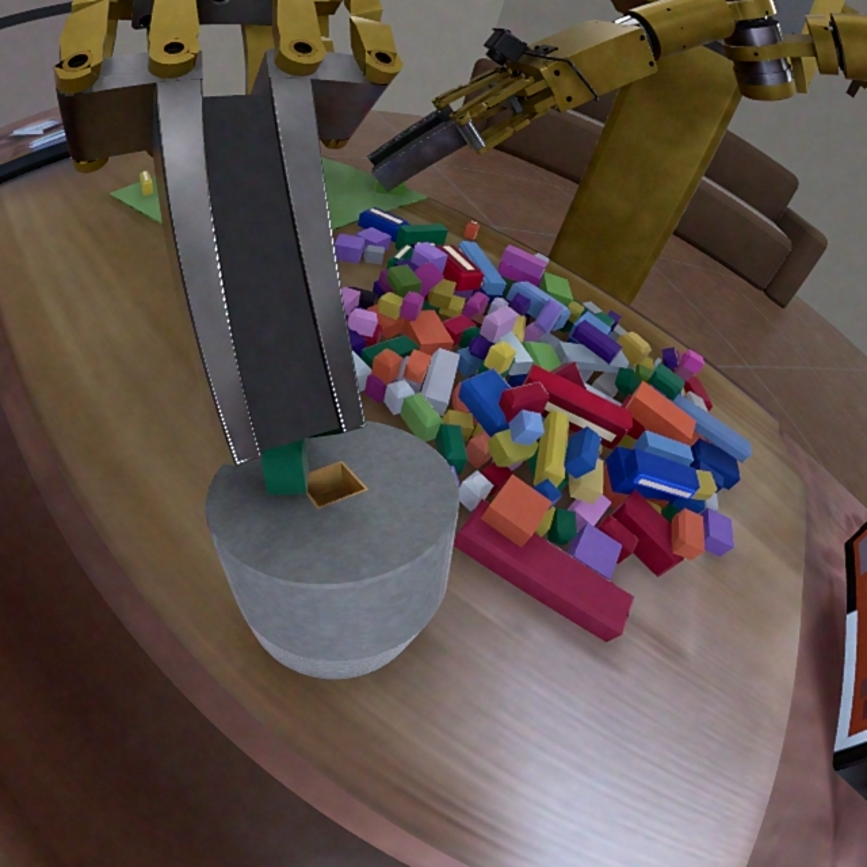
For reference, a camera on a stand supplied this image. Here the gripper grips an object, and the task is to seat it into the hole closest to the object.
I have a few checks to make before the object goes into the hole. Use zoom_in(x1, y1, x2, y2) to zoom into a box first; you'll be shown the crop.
zoom_in(150, 360, 410, 620)
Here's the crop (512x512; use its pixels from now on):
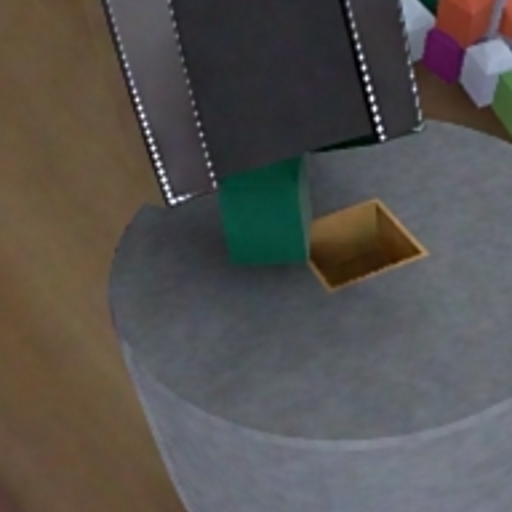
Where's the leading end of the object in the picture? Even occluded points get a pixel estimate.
(272, 238)
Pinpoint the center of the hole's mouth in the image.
(354, 242)
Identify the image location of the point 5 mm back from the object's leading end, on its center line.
(266, 200)
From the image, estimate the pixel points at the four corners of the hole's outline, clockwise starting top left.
(289, 231), (375, 201), (422, 253), (331, 288)
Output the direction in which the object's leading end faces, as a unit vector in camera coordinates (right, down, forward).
[-0.06, 0.84, 0.54]
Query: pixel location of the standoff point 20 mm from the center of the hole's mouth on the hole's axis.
(343, 78)
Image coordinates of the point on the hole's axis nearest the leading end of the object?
(353, 225)
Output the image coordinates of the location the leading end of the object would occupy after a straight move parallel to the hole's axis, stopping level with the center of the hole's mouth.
(275, 255)
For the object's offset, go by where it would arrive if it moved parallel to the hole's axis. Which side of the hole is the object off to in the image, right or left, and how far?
Left, 9 mm
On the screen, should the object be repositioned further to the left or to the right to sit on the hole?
It should be repositioned further to the right.
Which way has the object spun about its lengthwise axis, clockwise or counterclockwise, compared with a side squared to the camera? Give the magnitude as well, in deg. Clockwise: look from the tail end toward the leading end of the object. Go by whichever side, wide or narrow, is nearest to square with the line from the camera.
clockwise, 11°
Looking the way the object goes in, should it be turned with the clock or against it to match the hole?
Against it
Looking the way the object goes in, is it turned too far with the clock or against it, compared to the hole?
With it
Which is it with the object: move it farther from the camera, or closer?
Move it farther from the camera, 1 mm.
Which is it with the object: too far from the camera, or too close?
Too close to the camera, 1 mm.
